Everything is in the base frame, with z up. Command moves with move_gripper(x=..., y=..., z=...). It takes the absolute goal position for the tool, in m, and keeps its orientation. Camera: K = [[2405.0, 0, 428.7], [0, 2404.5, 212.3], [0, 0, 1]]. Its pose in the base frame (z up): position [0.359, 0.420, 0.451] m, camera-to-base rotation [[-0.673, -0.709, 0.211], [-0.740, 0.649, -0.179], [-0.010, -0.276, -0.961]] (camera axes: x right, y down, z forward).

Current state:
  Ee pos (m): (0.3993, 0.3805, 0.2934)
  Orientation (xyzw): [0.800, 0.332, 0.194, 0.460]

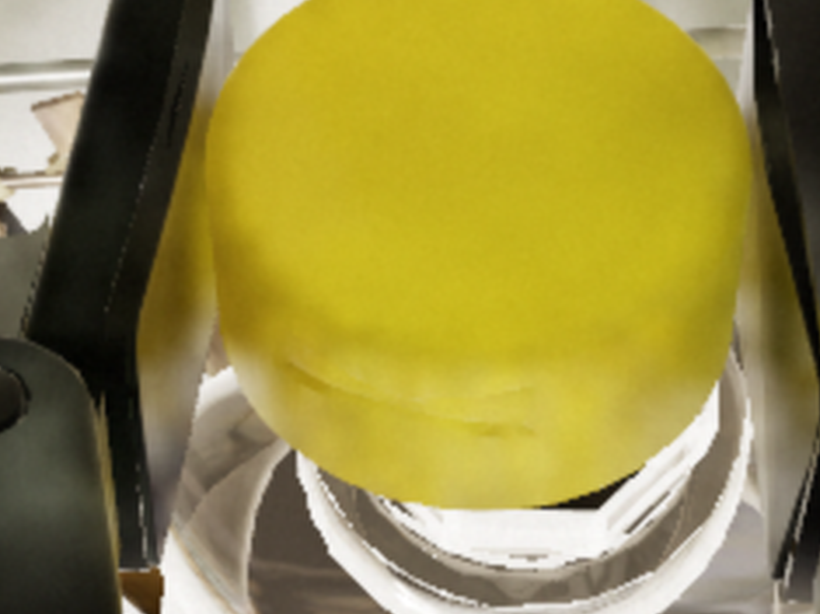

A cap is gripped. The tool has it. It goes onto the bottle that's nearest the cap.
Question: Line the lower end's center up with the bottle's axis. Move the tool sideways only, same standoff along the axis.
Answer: move_gripper(x=0.3965, y=0.3777, z=0.2934)
